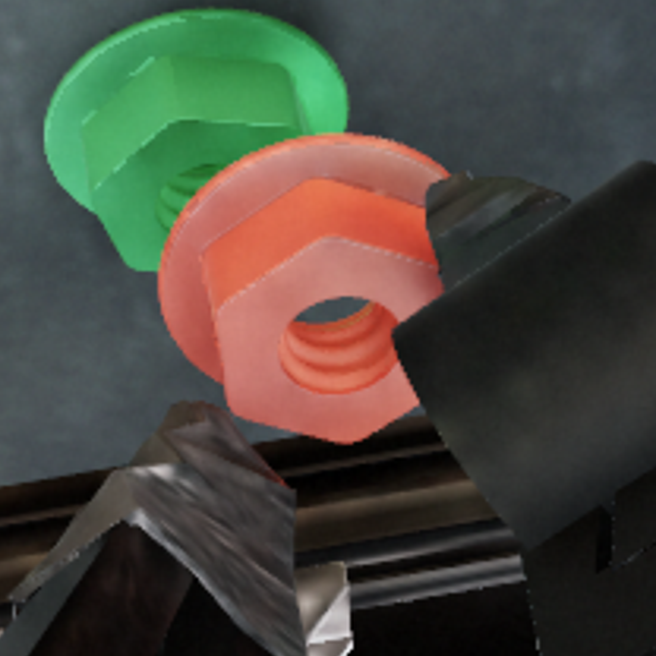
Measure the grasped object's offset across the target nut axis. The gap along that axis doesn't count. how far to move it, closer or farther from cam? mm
closer, 1.7 mm

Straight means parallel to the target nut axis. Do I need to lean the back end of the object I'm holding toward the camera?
No.

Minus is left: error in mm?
10.0 mm

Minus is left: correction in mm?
-10.0 mm
